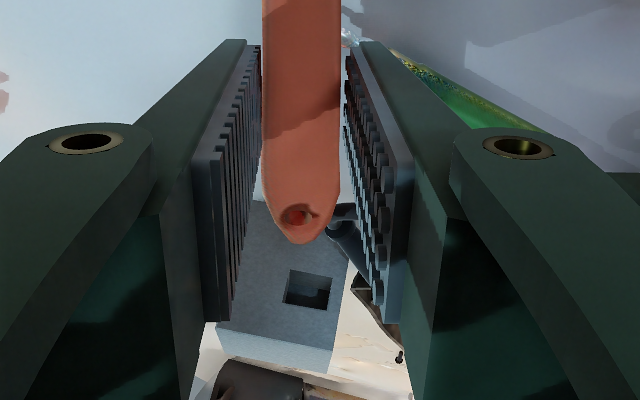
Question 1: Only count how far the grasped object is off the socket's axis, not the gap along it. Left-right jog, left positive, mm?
-3.9 mm

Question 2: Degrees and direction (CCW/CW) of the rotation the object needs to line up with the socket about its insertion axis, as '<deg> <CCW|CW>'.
12 CW

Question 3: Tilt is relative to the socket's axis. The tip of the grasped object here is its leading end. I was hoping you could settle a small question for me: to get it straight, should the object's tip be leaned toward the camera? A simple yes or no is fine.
No
